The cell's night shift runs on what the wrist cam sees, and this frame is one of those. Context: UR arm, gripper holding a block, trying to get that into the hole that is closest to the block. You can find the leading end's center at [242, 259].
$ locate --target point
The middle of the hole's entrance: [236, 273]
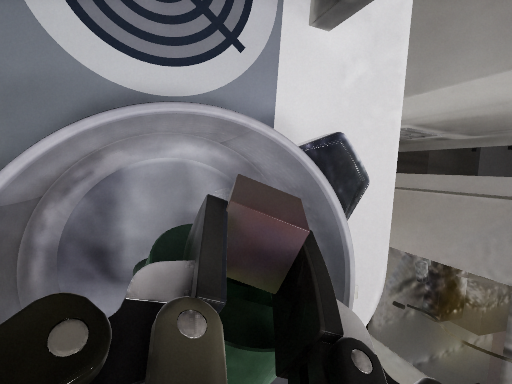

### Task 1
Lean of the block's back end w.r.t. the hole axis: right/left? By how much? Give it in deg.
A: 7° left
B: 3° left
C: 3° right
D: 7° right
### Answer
B

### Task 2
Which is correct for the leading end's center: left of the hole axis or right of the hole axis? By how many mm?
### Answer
0.5 mm left

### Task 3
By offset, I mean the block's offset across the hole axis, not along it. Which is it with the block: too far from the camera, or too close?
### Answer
Too close to the camera, 2.4 mm.

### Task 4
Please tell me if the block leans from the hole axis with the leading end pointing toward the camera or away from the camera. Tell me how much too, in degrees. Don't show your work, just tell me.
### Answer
1° away

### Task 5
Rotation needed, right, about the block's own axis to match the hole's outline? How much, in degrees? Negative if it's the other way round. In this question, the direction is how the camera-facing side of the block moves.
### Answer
10

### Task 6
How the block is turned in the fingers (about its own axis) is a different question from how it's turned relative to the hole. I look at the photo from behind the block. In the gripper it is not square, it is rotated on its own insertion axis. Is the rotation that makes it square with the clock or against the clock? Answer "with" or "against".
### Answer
against

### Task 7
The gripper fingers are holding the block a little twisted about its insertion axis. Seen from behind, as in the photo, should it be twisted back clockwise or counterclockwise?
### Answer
Counterclockwise
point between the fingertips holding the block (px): [249, 235]
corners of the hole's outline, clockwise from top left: [204, 243], [262, 261], [273, 307], [202, 288]
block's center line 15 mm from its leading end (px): [258, 224]
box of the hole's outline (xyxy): [202, 243, 273, 307]
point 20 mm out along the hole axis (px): [259, 229]
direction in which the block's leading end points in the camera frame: [-0.38, 0.86, 0.34]
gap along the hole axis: 7.7 mm
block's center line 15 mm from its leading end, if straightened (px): [260, 225]
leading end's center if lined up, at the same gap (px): [245, 256]
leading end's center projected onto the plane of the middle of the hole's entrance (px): [233, 275]
